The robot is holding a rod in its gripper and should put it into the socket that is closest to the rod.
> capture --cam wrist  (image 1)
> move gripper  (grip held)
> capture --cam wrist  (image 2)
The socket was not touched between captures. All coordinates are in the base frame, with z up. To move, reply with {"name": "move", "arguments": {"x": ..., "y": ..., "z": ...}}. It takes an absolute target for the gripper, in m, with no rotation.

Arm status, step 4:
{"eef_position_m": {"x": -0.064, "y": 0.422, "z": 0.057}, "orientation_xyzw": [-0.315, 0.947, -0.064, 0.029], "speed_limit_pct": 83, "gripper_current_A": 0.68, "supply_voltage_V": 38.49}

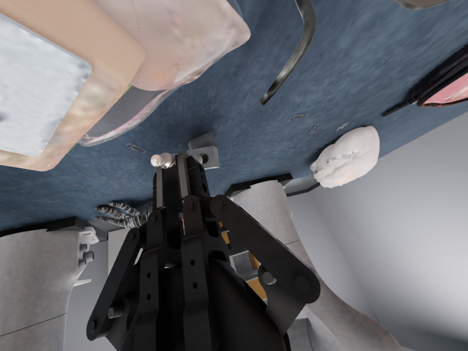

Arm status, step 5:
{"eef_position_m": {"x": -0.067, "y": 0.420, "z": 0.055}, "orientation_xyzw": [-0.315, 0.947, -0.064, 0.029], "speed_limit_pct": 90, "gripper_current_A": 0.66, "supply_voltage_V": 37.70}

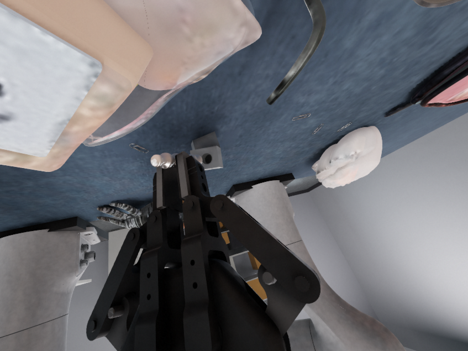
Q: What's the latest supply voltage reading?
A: 37.70 V

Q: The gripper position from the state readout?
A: {"x": -0.067, "y": 0.420, "z": 0.055}

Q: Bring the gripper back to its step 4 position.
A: {"name": "move", "arguments": {"x": -0.064, "y": 0.422, "z": 0.057}}
